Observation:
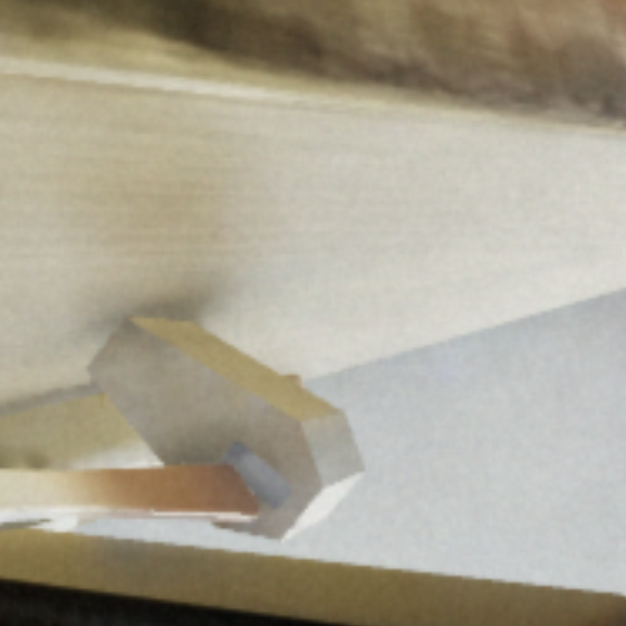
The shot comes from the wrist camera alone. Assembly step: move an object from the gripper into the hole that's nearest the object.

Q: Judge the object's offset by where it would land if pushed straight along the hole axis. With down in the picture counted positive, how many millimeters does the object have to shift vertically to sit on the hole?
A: -3 mm
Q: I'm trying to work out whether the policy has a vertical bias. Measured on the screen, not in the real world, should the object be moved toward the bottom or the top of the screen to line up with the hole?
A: Top
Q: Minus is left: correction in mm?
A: 1 mm
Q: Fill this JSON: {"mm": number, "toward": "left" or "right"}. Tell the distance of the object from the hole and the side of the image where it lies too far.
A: {"mm": 1, "toward": "left"}
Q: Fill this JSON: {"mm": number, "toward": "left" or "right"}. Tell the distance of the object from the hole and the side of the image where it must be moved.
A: {"mm": 1, "toward": "right"}
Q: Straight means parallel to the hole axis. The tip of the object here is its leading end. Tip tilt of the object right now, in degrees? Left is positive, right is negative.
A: -12.7°
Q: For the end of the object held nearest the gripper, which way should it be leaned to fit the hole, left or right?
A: right
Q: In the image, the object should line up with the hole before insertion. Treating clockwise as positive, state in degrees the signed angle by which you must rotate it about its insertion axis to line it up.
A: -14.9°
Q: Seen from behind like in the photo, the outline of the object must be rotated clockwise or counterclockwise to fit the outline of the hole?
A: counterclockwise
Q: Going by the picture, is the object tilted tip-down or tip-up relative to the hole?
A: tip-down
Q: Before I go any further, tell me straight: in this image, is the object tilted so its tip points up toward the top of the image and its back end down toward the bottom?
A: No
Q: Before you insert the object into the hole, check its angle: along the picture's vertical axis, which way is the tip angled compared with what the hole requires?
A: Down
